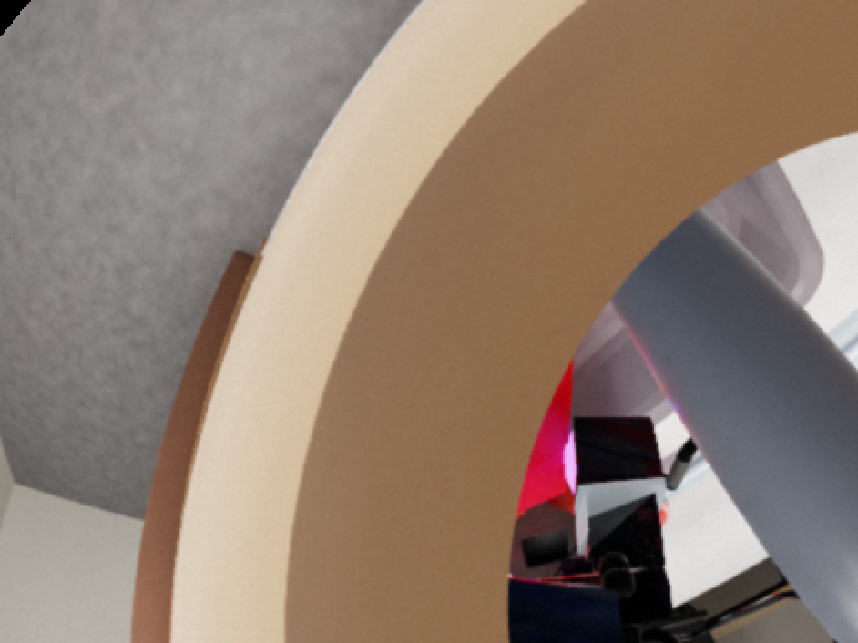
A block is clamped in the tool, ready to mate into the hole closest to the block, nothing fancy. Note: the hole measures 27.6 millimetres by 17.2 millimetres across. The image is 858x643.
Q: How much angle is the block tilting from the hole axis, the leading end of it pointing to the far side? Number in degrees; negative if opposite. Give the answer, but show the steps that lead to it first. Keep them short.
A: If it were straight, the block would be seen about 29° from end-on
It's seen about 28° from end-on
Its back end leans 29 - 28 = 1° to the near side, so its leading end points to the far side
So: 1
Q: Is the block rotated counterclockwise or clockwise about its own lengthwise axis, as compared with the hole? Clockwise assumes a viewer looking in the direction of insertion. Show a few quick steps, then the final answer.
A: Across its leading end, its midline runs from (504, 501) to (559, 478)
Matched to the hole, that would run from (503, 496) to (561, 483)
So it's rolled about 12° counterclockwise
So: counterclockwise
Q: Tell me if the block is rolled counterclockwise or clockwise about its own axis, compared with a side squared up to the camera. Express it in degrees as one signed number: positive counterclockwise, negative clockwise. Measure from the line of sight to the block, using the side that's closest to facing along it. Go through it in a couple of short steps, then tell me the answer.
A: Across its leading end, its midline runs from (504, 501) to (559, 478)
Square to the camera, that would run from (502, 492) to (562, 488)
So it's rolled about 21° counterclockwise
So: 21
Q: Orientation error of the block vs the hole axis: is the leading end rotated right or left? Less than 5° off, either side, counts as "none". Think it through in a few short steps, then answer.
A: Leading end at (532, 490)
20 mm back along its center line: (530, 465)
If it were straight, that would be at (529, 465)
The difference has a component of 1.2 px right
At about 2.64 px/mm, that's 1.2 / 2.64 = 0.5 mm
Its back end leans asin(0.5 / 20) = 1° that way, so its leading end points left
So: none
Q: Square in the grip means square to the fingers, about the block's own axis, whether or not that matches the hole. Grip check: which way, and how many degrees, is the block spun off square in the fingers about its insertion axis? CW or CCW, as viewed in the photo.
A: CCW 24°
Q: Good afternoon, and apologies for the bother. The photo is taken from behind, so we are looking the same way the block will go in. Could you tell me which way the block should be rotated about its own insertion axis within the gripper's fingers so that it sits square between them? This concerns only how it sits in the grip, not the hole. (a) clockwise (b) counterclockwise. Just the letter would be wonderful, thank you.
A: a
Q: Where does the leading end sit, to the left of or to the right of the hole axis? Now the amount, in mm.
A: 4.8 mm left
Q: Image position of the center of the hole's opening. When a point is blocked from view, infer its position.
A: (548, 548)
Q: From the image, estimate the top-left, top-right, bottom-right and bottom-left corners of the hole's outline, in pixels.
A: (520, 540), (568, 528), (576, 556), (527, 568)
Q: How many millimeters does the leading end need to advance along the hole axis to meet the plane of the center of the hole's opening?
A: Can't tell exactly at this size: probably 50 to 76 mm. A closer look would help.
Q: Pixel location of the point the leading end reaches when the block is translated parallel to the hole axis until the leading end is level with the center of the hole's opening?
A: (539, 548)
